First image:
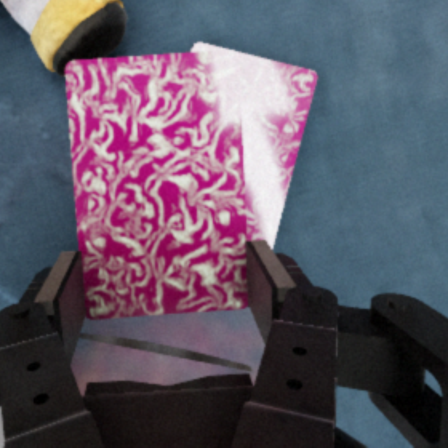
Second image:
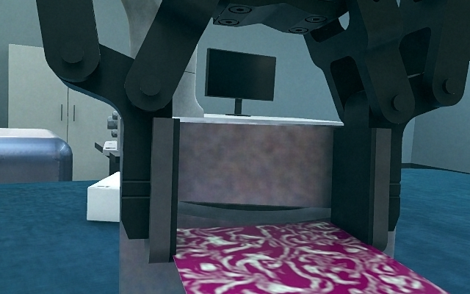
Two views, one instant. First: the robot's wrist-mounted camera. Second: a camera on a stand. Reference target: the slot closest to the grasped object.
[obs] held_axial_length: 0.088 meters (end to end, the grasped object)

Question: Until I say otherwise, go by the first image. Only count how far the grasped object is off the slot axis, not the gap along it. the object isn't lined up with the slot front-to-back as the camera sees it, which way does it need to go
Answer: forward, toward the camera
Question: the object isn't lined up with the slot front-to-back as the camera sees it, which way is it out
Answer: back, away from the camera
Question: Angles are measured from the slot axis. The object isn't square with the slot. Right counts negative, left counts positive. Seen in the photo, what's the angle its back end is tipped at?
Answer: 15.3°
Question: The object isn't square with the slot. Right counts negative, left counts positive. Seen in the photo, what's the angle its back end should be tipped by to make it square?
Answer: -15.3°
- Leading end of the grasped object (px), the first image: (167, 314)
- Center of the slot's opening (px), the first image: (161, 349)
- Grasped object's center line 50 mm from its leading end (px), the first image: (158, 169)
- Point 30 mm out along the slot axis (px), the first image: (179, 265)
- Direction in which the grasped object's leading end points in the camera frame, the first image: [0.06, 0.99, 0.08]
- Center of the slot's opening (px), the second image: (248, 213)
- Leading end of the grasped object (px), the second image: (250, 225)
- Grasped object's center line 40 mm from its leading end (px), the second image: (303, 275)
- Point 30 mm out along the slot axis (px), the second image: (252, 240)
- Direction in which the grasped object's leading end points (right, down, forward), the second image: [-0.27, -0.11, 0.96]
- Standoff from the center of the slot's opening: 12 mm
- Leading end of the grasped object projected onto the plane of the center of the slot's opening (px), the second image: (249, 215)
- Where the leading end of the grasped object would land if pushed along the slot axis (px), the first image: (160, 347)
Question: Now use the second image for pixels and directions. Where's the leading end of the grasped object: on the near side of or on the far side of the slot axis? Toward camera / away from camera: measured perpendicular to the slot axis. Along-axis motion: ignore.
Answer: Far side
